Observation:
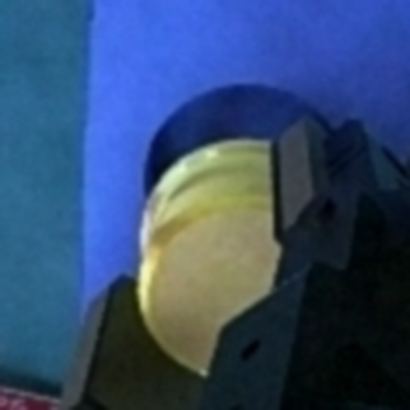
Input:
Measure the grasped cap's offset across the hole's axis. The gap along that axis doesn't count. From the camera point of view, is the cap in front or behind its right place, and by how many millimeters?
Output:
Behind, 3.7 mm

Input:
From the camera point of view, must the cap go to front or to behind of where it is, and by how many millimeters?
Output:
To front, 3.7 mm

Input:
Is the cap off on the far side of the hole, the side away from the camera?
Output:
Yes
